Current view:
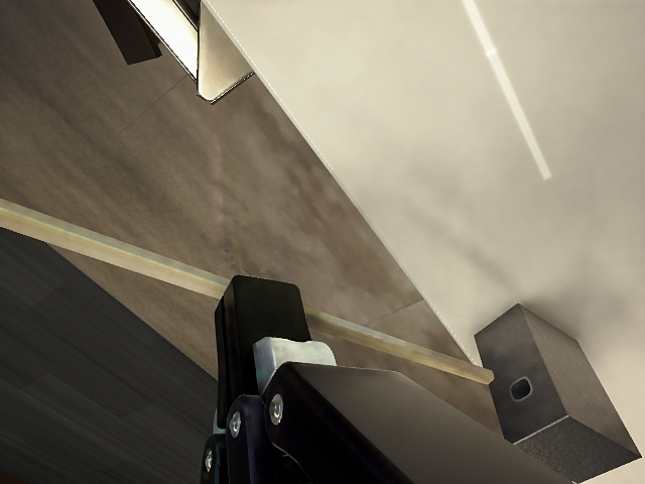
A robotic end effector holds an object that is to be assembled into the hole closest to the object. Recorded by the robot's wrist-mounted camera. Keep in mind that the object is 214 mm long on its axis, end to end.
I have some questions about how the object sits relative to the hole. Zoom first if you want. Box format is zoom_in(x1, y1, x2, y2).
zoom_in(420, 330, 540, 450)
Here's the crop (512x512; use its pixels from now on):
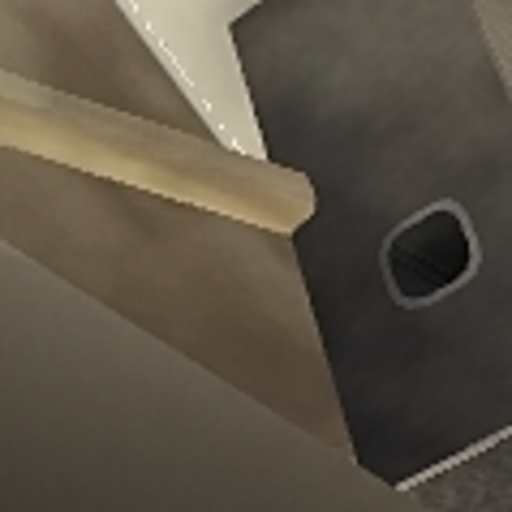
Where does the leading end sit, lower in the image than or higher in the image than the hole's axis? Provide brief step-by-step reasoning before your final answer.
Leading end at (291, 202), hole at (428, 254)
Gap along the axis ≈ 16.5 mm
Pushed straight in, it lands at (422, 275)
Its miss has a component of 21.0 px toward the bottom of the picture
Scale that way ≈ 11.02 px/mm
Offset = 21.0 / 11.02 = 1.9 mm
So: Lower
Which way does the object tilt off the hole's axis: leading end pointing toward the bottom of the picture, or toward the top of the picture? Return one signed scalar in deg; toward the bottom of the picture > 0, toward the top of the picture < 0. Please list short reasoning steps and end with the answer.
Leading end at (291, 202)
20 mm back along its center line: (114, 142)
If it were straight, that would be at (121, 108)
The difference has a component of 33.3 px toward the bottom of the picture
At about 11.79 px/mm, that's 33.3 / 11.79 = 2.8 mm
Its rear end leans asin(2.8 / 20) = 8° that way, so its leading end points toward the top of the picture
So: -8
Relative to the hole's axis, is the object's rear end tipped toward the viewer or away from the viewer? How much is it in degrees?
Toward, 2°
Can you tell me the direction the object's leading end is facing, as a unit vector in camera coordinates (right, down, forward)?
[0.88, 0.36, 0.31]
